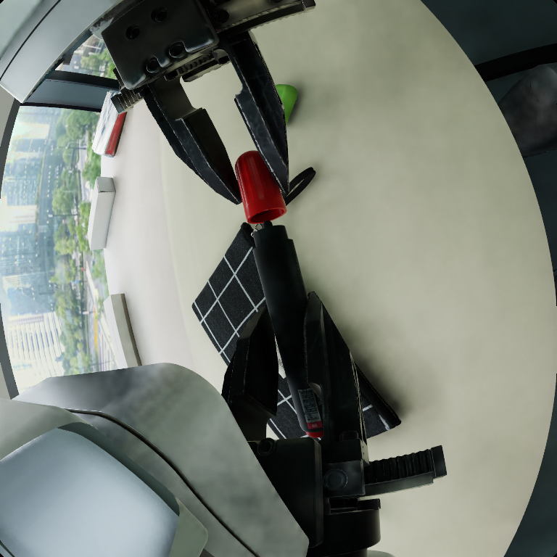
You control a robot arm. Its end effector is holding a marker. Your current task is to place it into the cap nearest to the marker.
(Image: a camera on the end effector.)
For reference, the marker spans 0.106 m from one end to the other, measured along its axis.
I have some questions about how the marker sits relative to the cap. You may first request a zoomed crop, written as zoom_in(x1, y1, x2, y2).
zoom_in(170, 170, 330, 330)
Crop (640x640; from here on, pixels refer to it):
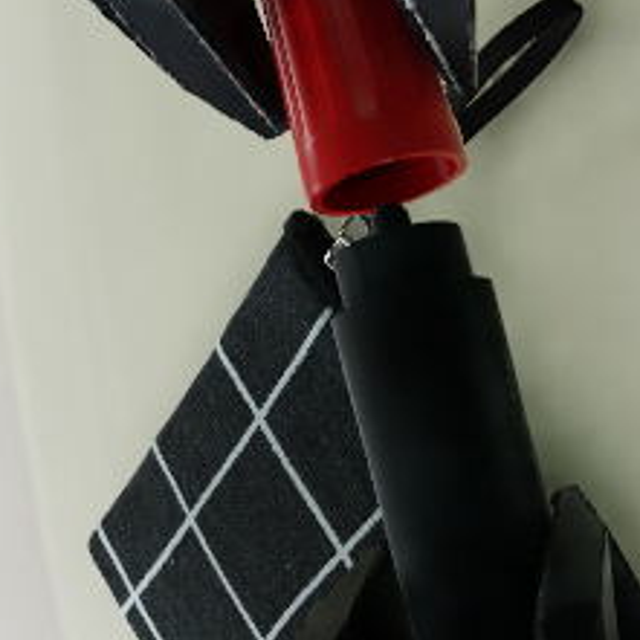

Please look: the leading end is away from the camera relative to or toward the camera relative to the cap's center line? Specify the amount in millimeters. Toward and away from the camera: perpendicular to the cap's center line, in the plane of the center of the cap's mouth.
Toward, 1 mm

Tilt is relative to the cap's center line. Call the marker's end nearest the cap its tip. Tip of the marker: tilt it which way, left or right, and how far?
2° to the left

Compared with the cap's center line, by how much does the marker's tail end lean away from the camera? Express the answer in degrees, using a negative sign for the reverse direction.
1

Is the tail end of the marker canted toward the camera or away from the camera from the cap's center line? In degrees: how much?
Away, 1°

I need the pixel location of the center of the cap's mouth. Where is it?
[389, 185]

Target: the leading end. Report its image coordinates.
[385, 202]

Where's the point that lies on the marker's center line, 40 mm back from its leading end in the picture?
[473, 539]

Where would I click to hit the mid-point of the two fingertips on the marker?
[491, 513]

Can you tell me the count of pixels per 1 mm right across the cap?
8.5

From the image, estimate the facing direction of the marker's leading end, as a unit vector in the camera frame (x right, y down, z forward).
[-0.25, -0.97, 0.05]

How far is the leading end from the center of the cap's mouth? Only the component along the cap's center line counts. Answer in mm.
2 mm

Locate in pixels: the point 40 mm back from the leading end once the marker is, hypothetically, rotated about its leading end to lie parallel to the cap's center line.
[482, 537]

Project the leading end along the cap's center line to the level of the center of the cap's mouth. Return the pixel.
[380, 183]

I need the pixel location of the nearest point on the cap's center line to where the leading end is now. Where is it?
[394, 203]
